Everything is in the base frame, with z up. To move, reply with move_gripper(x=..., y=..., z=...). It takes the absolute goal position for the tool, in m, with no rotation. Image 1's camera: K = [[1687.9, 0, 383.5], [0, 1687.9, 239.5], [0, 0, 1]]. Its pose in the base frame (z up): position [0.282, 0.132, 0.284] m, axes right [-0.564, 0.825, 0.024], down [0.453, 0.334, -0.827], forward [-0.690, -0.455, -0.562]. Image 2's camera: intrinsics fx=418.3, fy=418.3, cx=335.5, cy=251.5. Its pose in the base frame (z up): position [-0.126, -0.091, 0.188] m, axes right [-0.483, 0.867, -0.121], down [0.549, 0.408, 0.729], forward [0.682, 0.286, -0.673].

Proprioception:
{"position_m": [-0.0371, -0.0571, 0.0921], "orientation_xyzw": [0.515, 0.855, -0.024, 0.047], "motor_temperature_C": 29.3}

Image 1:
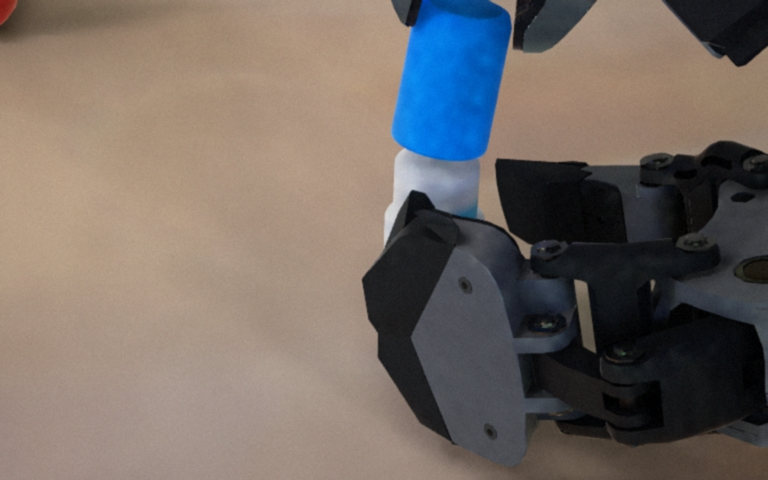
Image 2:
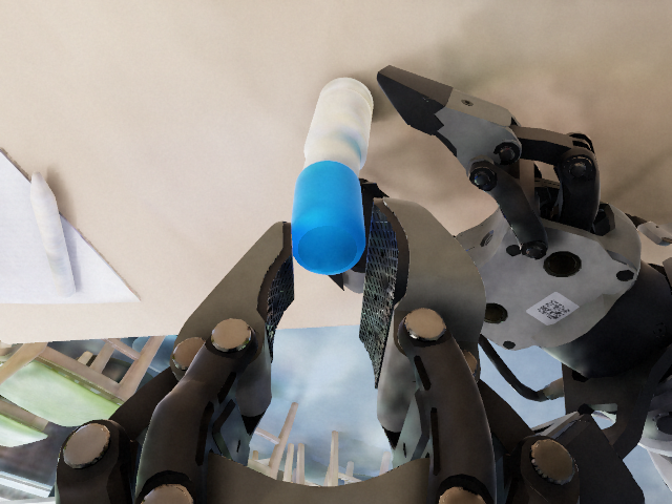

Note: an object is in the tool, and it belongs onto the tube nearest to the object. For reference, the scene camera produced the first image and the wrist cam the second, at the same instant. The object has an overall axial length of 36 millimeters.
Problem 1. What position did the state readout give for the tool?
[-0.0371, -0.0571, 0.0921]
